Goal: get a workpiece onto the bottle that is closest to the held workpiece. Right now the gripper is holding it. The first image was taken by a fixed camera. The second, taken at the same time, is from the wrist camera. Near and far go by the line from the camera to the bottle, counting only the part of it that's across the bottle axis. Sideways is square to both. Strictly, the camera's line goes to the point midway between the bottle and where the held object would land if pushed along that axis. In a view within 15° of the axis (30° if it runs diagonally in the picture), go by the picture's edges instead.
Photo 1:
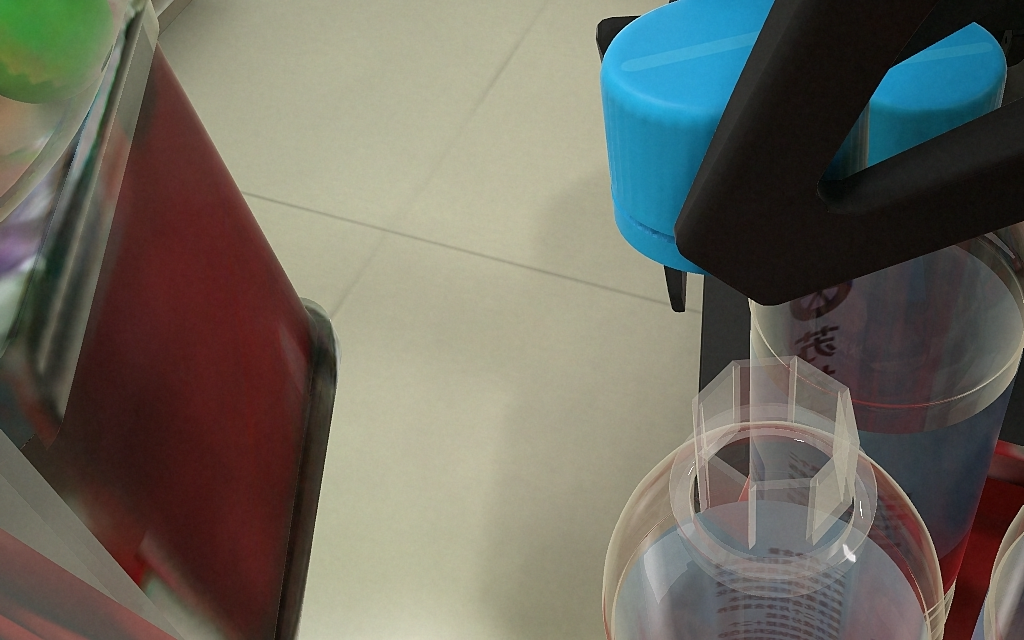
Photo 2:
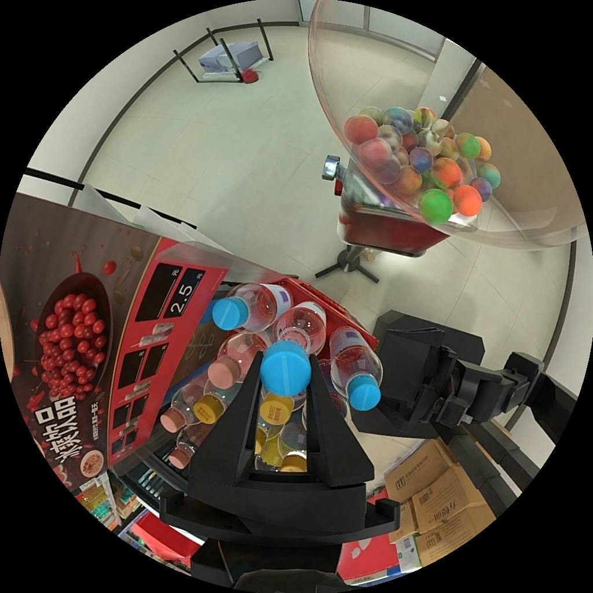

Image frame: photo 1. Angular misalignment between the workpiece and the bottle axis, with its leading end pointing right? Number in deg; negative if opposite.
+2
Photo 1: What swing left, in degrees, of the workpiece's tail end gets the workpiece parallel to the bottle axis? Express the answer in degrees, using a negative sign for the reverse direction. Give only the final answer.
-2
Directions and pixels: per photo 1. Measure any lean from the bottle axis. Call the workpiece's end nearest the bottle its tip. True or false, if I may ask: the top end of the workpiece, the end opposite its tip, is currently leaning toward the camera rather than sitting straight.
False
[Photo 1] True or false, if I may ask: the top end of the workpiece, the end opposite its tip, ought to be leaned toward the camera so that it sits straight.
True
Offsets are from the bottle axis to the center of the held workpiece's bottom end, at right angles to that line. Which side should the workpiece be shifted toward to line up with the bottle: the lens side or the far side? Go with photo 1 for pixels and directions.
the lens side
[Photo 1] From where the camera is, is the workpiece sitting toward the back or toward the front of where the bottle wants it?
back
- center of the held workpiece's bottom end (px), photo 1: (737,198)
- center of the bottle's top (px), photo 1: (773,420)
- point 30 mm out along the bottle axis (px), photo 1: (777,285)
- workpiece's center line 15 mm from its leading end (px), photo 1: (733,88)
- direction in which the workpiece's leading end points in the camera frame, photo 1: [0.15, 0.76, 0.63]
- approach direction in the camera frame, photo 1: [0.15, 0.62, 0.77]
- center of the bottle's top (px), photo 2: (290,349)
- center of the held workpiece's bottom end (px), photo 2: (285,362)
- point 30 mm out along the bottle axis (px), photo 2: (283,361)
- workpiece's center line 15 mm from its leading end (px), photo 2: (285,371)
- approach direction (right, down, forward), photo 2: [0.14, -0.04, 0.99]
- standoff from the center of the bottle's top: 42 mm
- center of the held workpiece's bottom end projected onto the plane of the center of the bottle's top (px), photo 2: (295,345)
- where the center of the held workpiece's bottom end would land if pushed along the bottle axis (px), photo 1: (739,401)
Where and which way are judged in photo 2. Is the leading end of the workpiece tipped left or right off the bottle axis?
left
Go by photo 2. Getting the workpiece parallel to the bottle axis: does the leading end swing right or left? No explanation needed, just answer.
right
